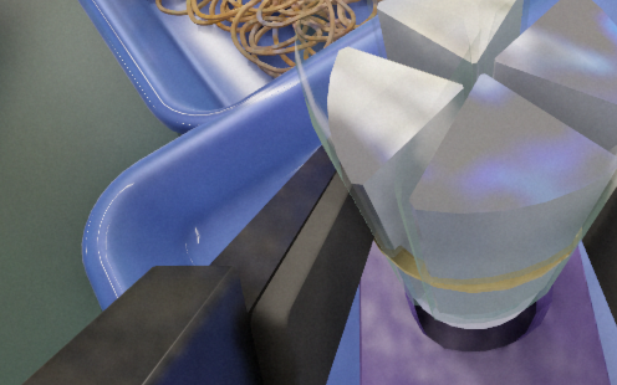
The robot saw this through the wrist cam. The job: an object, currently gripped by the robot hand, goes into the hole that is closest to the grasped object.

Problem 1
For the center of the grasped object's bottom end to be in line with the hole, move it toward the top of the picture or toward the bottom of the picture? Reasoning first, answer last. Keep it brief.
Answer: Lower end at (473, 253), hole at (477, 268)
Gap along the axis ≈ 9.5 mm
Pushed straight in, it lands at (472, 261)
Its miss has a component of 6.9 px toward the top of the picture
Scale that way ≈ 3.76 px/mm
Offset = 6.9 / 3.76 = 1.8 mm
Answer: down

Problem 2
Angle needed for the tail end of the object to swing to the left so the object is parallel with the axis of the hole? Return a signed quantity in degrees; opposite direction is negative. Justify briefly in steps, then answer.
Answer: Lower end at (473, 253)
50 mm back along its center line: (476, 149)
If it were straight, that would be at (482, 181)
The difference has a component of 5.5 px to the left
At about 6.26 px/mm, that's 5.5 / 6.26 = 0.9 mm
Its tail end leans asin(0.9 / 50) = 1° that way, so its lower end points to the right
Answer: -1

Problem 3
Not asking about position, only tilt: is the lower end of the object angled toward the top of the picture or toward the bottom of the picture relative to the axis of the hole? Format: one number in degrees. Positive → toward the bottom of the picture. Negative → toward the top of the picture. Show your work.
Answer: Lower end at (473, 253)
50 mm back along its center line: (476, 149)
If it were straight, that would be at (482, 181)
The difference has a component of 33.5 px toward the top of the picture
At about 5.75 px/mm, that's 33.5 / 5.75 = 5.8 mm
Its tail end leans asin(5.8 / 50) = 7° that way, so its lower end points toward the bottom of the picture
Answer: +7
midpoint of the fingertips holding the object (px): (476, 169)
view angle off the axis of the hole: 11 deg
